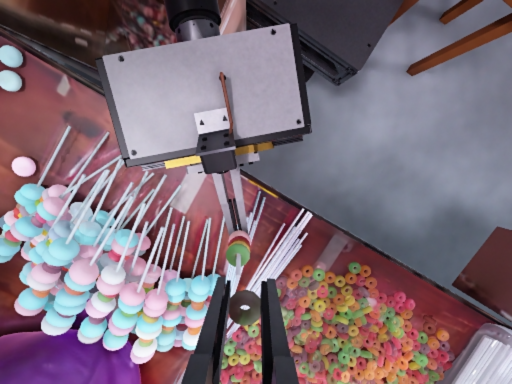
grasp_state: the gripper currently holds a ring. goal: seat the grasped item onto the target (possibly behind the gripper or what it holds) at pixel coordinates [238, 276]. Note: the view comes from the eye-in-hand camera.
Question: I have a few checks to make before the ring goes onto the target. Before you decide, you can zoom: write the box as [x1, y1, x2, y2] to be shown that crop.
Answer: [190, 250, 290, 350]
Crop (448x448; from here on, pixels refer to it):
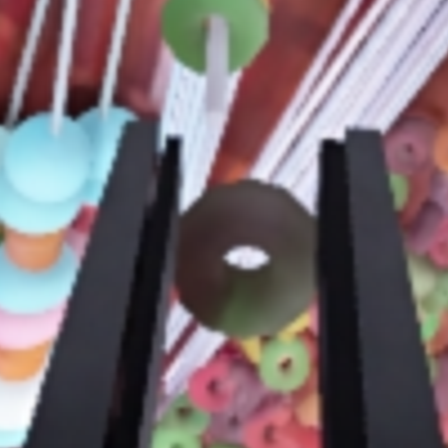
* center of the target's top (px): [215, 120]
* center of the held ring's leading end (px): [248, 237]
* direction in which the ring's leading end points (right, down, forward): [-0.01, -0.18, 0.98]
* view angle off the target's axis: 28°
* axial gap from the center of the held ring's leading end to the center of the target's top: 22.6 mm
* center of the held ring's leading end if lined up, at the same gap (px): [214, 215]
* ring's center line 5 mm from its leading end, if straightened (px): [249, 263]
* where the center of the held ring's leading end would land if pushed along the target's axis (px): [243, 139]
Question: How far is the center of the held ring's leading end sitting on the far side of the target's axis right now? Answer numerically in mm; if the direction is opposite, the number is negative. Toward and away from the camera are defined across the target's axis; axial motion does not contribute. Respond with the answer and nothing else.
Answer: 3.0
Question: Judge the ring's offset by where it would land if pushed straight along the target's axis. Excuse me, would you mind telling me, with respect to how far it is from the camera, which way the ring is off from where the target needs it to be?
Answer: Too far from the camera
